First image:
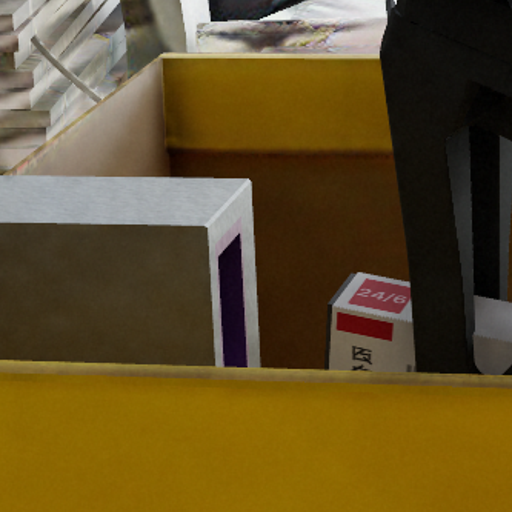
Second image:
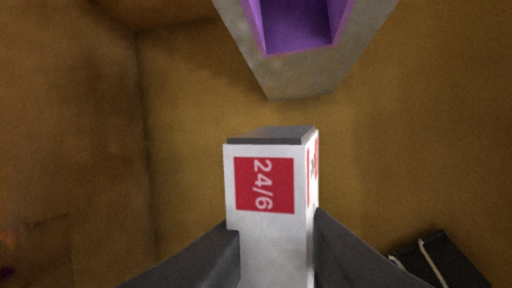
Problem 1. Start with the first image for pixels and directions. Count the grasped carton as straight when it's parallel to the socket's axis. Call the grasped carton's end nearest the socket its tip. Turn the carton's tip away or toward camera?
toward

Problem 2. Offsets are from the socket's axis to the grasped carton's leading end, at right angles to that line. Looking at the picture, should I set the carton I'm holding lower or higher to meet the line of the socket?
higher

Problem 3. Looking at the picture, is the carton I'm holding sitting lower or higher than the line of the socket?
lower

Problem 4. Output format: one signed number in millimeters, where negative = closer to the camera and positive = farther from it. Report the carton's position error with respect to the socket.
-5.4

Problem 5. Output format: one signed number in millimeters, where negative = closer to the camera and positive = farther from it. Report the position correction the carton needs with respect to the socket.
5.4

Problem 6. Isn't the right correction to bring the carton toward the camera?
No

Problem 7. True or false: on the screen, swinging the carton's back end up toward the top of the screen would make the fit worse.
False
